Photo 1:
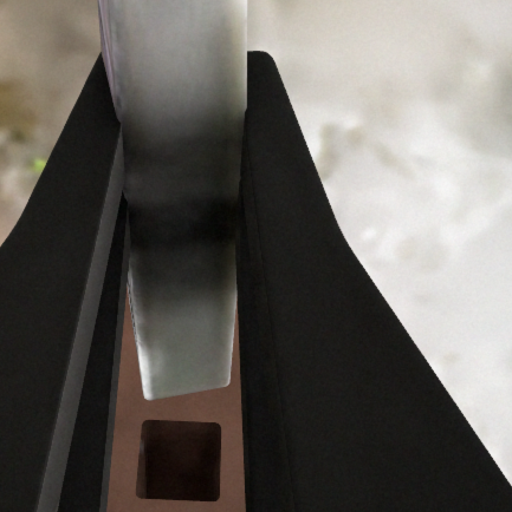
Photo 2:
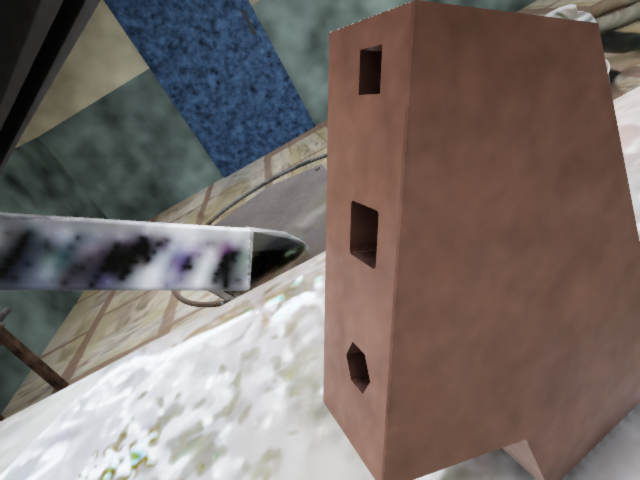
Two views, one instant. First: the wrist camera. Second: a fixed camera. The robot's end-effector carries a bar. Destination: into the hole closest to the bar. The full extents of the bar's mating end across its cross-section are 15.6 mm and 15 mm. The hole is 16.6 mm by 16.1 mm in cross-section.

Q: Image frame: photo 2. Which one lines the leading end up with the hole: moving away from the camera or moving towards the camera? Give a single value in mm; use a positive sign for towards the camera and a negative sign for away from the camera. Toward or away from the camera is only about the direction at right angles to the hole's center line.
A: 0.9
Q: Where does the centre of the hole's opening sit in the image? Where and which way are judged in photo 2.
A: (363, 233)
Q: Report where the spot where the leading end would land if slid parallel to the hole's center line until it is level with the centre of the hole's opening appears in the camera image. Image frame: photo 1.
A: (180, 445)
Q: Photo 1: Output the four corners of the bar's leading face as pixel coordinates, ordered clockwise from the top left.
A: (130, 321), (213, 307), (231, 388), (144, 403)
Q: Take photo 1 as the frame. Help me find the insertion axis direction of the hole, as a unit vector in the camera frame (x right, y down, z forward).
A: [-0.01, 0.65, 0.76]
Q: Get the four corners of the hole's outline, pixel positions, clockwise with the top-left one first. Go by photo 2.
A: (351, 200), (378, 211), (375, 270), (349, 253)
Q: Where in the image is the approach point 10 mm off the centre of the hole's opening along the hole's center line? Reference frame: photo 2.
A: (331, 237)
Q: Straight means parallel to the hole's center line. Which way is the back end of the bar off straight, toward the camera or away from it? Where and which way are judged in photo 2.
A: Toward the camera, by 3°.
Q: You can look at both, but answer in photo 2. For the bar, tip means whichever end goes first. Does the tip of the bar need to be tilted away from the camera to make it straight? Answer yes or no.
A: no
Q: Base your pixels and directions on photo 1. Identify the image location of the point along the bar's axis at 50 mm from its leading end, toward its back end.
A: (174, 209)
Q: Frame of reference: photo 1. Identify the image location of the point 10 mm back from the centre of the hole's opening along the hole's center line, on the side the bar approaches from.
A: (179, 435)
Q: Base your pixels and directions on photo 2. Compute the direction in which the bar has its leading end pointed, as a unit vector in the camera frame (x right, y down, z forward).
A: [0.91, 0.04, 0.42]
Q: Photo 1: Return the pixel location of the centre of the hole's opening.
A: (179, 459)
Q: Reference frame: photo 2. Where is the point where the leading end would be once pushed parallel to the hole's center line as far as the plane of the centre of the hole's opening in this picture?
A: (362, 244)
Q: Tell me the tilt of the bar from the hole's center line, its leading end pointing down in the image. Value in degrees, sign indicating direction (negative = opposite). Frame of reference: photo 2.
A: 8
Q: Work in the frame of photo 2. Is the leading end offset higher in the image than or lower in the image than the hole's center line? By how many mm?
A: lower, 2.9 mm
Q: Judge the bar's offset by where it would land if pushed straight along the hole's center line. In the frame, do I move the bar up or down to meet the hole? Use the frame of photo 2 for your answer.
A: up
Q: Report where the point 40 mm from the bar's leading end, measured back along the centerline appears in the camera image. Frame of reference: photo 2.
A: (66, 252)
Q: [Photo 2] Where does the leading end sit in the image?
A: (245, 257)
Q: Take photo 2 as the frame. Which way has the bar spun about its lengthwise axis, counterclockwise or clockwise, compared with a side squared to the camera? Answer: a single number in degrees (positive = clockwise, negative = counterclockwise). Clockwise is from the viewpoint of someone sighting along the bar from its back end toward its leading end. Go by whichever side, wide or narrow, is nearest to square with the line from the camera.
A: 4
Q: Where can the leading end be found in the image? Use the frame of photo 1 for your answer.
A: (180, 354)
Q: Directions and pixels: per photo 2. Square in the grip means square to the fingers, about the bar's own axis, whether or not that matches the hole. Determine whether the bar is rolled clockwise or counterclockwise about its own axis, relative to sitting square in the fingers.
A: counterclockwise
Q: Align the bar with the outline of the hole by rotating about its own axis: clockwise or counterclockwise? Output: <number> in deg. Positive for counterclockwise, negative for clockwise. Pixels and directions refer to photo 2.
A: -13
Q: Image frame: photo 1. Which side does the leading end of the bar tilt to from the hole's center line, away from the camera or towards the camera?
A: away
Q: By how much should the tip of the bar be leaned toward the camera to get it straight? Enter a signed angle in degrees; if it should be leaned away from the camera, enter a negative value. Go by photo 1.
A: 9°
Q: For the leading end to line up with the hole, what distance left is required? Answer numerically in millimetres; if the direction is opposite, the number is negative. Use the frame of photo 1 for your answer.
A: 0.1
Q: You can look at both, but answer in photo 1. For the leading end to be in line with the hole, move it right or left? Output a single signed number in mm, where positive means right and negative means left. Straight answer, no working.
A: -0.1
